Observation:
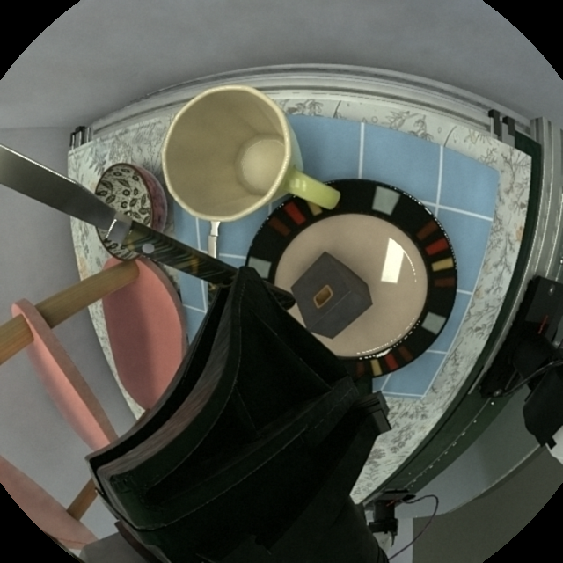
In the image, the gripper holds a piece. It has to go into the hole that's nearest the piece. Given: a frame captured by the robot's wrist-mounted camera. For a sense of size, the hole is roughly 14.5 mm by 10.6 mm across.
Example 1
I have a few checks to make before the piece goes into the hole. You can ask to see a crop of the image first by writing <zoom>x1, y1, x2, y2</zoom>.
<zoom>250, 250, 360, 360</zoom>
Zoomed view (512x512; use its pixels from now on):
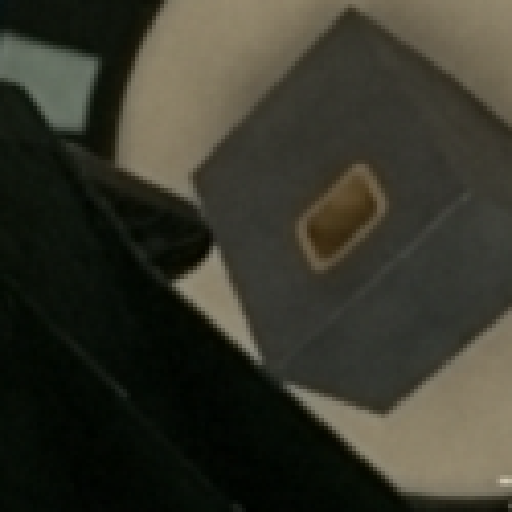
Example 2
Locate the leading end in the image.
(191, 249)
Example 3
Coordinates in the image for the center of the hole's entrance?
(340, 218)
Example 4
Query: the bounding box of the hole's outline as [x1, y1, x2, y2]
[302, 169, 381, 266]
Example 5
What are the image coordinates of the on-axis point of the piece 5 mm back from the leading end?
(171, 241)
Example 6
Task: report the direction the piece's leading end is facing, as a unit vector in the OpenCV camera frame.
[0.62, 0.31, 0.72]
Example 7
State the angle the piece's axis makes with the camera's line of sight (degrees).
40
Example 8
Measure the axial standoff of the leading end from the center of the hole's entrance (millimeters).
29.6
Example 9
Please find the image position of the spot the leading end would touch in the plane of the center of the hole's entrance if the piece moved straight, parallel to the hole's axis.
(318, 302)
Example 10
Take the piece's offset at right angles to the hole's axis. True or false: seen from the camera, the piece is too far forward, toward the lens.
True
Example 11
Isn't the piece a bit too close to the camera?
Yes
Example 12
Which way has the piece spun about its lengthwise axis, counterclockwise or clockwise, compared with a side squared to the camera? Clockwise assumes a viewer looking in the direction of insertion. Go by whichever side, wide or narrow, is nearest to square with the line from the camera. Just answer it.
clockwise
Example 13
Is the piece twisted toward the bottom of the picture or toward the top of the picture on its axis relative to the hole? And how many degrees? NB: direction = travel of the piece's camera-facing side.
0°
